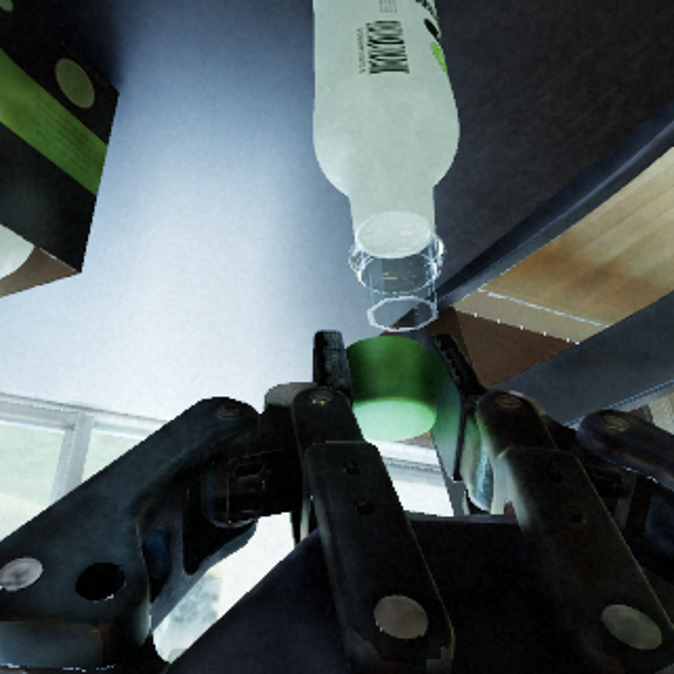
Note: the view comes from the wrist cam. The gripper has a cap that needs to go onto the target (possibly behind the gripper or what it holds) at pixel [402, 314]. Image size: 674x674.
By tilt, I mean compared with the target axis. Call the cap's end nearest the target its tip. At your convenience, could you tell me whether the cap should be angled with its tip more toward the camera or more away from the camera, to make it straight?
Toward

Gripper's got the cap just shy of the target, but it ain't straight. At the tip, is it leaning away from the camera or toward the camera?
Away

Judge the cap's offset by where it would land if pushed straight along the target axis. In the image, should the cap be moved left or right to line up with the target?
Right

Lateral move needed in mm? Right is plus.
6.2 mm
